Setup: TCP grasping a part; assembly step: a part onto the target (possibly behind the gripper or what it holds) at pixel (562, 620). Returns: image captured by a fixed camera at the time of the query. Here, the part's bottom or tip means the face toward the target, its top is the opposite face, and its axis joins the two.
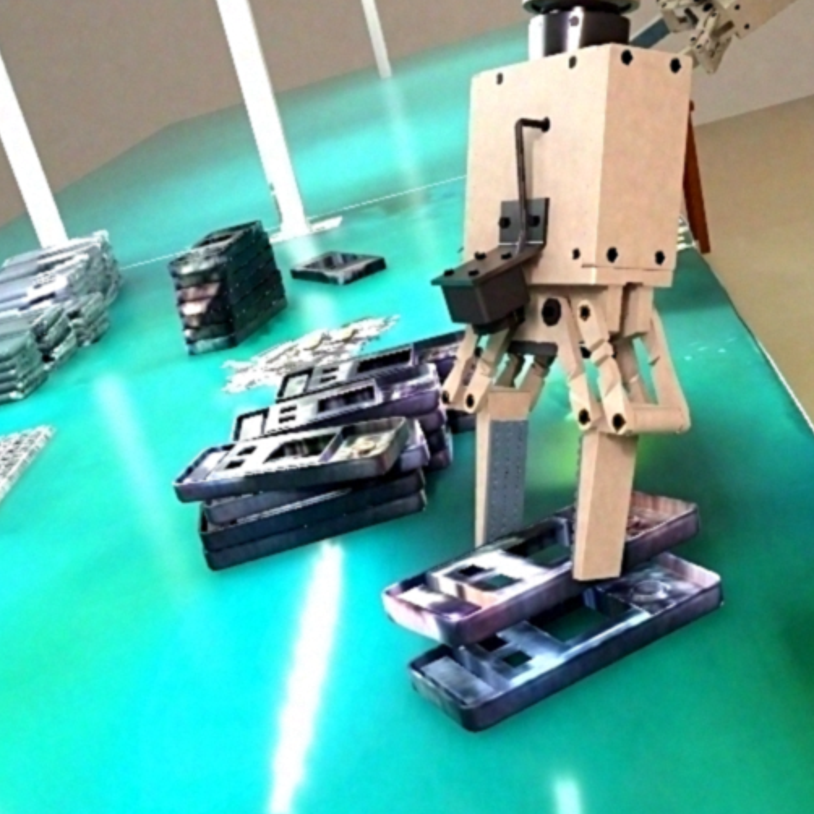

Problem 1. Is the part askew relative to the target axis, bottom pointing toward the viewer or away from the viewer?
Toward
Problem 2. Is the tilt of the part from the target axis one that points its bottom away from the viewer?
No
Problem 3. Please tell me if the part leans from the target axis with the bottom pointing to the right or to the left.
Left
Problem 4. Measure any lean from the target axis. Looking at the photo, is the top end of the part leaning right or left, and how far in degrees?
Right, 2.4°
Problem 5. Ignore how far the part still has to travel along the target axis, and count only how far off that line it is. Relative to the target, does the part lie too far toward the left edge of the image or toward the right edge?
It lies too far toward the left edge.
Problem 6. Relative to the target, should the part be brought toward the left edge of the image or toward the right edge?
It should be brought toward the right edge.
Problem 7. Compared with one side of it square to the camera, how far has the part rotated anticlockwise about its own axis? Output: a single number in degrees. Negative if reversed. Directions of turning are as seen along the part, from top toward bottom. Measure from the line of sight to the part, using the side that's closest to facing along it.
+35.9
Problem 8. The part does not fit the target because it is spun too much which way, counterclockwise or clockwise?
counterclockwise
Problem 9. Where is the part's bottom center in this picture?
[546, 575]
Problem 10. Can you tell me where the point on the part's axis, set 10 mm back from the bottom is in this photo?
[542, 552]
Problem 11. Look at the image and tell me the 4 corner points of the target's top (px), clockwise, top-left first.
[399, 663], [644, 542], [728, 577], [464, 713]
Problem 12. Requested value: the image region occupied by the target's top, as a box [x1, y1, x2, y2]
[399, 542, 728, 713]
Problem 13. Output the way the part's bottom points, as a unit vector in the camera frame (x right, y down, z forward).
[0.22, 0.91, 0.36]
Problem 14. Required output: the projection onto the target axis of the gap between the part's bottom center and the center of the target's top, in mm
23.4 mm
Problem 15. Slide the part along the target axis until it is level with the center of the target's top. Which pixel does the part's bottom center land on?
[557, 623]
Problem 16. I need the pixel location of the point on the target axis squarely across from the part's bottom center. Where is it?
[551, 572]
